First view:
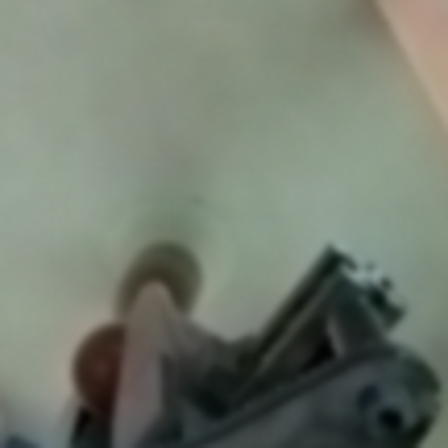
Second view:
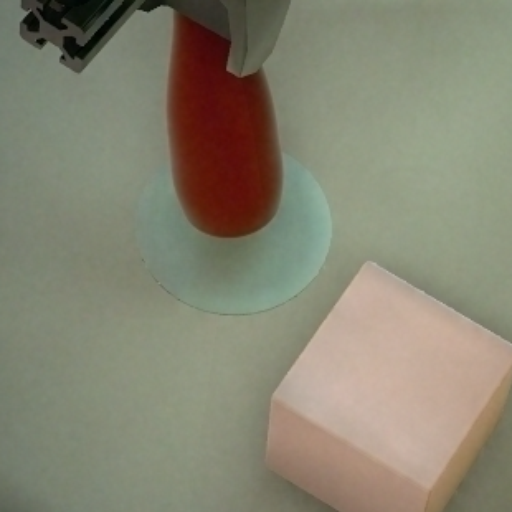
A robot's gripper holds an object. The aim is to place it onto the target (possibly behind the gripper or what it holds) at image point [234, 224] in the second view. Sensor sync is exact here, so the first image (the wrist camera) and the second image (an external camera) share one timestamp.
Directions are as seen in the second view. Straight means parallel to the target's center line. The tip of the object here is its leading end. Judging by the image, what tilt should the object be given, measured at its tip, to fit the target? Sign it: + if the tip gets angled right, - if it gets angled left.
-7°
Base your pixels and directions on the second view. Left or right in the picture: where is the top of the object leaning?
Left
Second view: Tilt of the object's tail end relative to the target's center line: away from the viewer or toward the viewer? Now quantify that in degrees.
15° away
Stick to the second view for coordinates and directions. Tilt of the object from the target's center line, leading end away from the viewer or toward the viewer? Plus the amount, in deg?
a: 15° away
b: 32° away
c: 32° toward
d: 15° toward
d
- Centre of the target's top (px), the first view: (171, 256)
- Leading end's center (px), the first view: (167, 272)
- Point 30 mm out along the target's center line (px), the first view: (166, 325)
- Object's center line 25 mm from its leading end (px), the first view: (151, 305)
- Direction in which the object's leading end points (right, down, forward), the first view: [0.23, -0.18, 0.96]
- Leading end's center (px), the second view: (231, 203)
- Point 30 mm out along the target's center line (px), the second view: (238, 141)
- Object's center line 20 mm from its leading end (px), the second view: (221, 121)
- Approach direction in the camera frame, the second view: [-0.09, 0.44, 0.90]
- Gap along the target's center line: 8.0 mm
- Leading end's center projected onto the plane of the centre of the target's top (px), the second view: (230, 224)
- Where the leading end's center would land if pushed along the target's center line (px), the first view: (169, 256)
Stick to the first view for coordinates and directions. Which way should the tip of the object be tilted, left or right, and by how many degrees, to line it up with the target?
Left, 7 degrees
